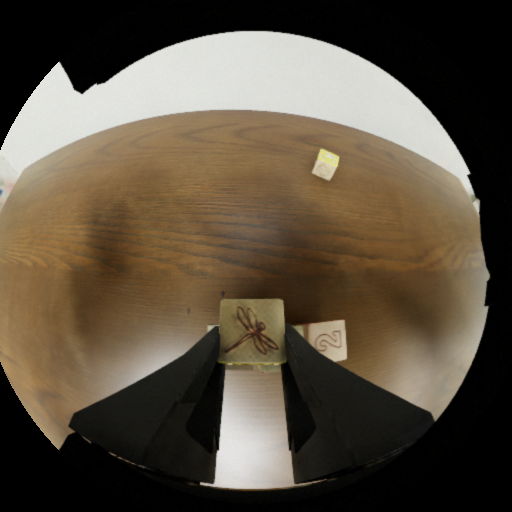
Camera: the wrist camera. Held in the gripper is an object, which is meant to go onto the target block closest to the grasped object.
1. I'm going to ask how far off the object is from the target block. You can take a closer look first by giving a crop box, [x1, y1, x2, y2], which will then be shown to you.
[170, 250, 340, 420]
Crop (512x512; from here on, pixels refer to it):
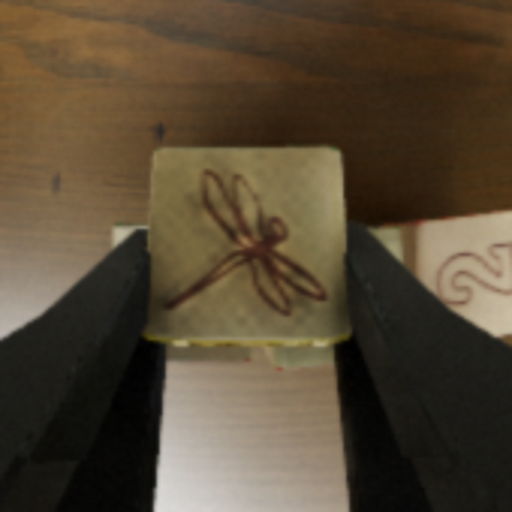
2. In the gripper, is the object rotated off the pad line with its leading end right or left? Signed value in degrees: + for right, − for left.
+1
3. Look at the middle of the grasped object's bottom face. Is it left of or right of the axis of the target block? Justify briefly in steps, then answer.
Leading end at (251, 271), target block at (181, 294)
Gap along the axis ≈ 9.8 mm
Pushed straight on, it lands at (248, 268)
Its miss has a component of 67.1 px right
Scale that way ≈ 4.77 px/mm
Offset = 67.1 / 4.77 = 14.1 mm
Answer: Right
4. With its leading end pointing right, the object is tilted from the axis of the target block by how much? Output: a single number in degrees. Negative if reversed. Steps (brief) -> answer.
Leading end at (251, 271)
20 mm back along its center line: (248, 253)
If it were straight, that would be at (259, 279)
The difference has a component of 11.5 px left
At about 6.21 px/mm, that's 11.5 / 6.21 = 1.9 mm
Its tail end leans asin(1.9 / 20) = 5° that way, so its leading end points right
Answer: +5
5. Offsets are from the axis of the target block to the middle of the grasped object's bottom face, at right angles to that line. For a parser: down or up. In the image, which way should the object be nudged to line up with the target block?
down
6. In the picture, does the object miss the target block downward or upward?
It misses upward in the picture.
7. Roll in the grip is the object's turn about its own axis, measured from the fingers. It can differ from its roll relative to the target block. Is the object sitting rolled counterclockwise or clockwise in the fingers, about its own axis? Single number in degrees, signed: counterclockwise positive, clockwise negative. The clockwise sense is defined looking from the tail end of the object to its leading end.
-1
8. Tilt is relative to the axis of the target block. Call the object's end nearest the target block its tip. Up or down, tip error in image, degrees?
Down 13°
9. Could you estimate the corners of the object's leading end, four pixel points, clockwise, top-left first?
(179, 199), (323, 198), (330, 344), (173, 344)
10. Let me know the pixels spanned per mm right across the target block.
4.8
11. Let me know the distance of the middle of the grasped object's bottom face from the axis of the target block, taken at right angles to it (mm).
15.3 mm
